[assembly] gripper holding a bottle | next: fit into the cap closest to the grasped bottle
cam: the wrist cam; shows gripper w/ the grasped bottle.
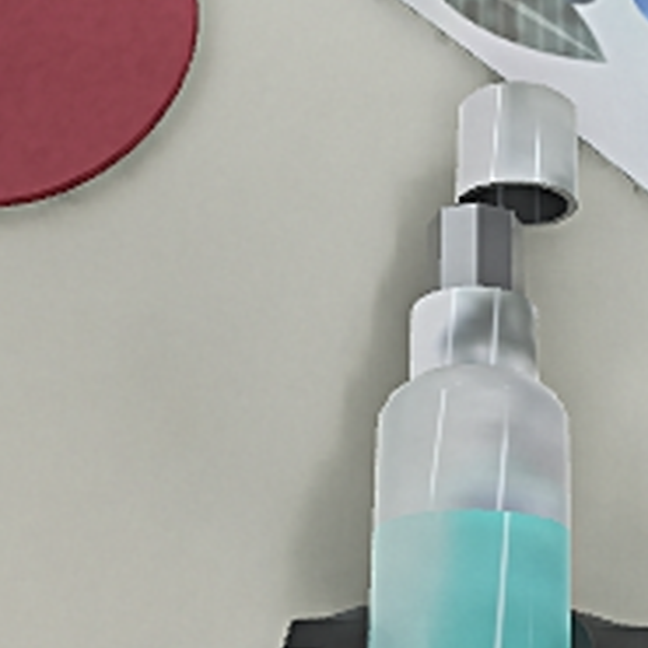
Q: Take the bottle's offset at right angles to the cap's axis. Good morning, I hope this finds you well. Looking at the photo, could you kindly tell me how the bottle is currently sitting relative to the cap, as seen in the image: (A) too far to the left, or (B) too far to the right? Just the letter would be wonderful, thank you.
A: A
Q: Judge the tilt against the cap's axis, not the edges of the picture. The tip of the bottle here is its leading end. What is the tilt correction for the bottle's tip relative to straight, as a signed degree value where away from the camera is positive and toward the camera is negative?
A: -7°
